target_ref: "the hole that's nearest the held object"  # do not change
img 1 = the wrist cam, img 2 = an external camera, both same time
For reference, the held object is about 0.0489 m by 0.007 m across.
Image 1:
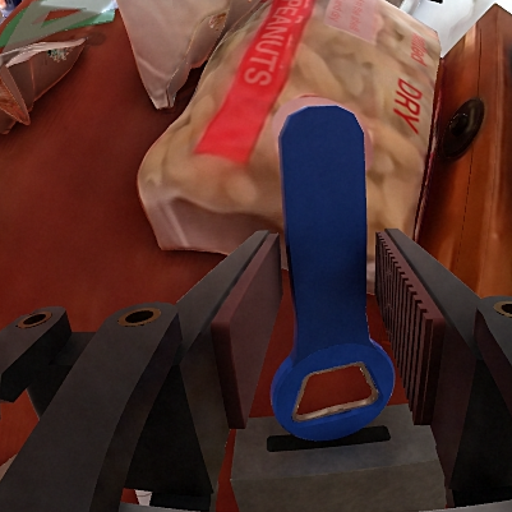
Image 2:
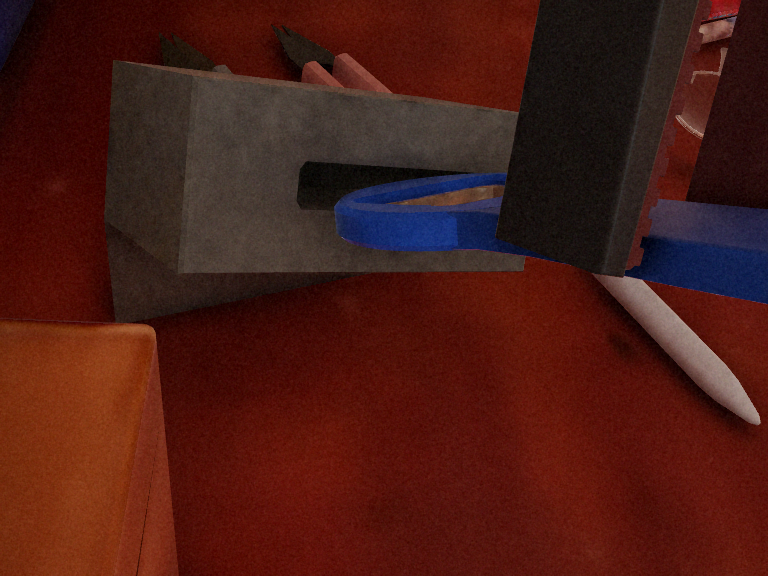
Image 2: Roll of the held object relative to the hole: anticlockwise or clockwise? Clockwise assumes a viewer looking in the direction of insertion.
anticlockwise

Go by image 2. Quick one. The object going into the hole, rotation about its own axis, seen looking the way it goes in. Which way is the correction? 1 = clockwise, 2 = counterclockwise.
1

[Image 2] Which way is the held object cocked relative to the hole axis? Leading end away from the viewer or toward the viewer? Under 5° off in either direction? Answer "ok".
ok

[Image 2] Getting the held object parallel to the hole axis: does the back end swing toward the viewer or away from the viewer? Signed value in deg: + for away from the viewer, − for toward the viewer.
0

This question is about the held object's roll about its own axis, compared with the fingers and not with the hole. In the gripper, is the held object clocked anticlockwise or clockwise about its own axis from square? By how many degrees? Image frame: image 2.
anticlockwise, 17°

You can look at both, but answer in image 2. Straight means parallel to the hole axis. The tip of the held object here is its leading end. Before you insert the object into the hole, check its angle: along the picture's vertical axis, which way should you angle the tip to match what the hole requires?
Up

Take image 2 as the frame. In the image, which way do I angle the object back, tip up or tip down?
Tip up

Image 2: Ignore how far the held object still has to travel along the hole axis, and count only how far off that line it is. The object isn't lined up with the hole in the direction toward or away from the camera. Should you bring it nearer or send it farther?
Farther

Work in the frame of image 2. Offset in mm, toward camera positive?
3.2 mm

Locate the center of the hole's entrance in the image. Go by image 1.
[328, 439]

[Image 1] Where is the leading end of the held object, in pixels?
[336, 434]

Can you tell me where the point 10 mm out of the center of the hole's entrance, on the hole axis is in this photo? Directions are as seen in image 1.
[327, 420]

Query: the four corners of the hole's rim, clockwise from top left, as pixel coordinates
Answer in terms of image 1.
[266, 436], [386, 425], [391, 440], [266, 452]

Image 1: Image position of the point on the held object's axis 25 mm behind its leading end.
[334, 389]

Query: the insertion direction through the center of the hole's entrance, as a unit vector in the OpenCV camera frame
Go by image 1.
[0.03, 0.91, 0.41]

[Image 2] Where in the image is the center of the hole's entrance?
[402, 190]

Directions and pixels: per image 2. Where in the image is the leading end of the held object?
[389, 197]

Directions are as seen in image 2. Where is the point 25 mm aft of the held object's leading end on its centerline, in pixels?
[459, 208]

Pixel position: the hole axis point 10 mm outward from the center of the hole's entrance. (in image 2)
[427, 198]

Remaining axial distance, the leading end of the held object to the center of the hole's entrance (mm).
0.8 mm

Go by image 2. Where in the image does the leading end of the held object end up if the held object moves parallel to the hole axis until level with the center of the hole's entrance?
[387, 197]

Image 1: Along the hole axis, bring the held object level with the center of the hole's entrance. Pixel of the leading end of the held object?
[336, 435]
